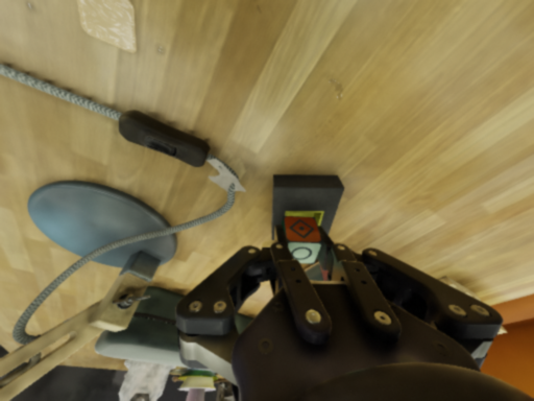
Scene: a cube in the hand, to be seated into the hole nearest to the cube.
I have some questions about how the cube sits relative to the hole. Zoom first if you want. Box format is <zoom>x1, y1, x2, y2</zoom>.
<zoom>220, 160, 330, 270</zoom>
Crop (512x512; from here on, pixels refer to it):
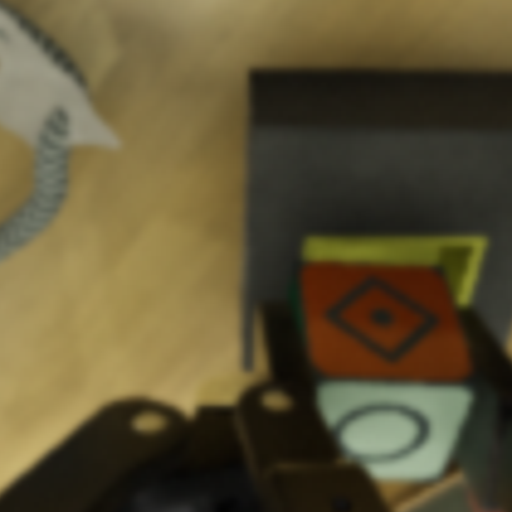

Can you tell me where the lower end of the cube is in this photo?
(355, 313)

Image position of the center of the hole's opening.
(384, 298)

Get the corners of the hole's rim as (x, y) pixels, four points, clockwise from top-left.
(316, 244), (474, 245), (445, 346), (304, 346)

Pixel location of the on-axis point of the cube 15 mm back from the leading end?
(367, 371)

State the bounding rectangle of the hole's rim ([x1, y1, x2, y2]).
[304, 244, 474, 346]

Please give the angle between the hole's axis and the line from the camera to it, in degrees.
48

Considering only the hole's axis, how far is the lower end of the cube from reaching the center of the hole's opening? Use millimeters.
8 mm

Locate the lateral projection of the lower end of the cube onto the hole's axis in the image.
(390, 327)

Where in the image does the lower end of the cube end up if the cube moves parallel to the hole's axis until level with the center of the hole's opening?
(351, 284)

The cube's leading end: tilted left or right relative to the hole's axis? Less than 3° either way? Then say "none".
none

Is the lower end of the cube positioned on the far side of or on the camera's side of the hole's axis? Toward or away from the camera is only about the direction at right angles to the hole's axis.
camera's side

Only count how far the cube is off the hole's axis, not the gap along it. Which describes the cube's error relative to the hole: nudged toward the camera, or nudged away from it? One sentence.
It's nudged toward the camera.

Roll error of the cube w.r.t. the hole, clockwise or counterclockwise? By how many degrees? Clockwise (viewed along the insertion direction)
4° clockwise
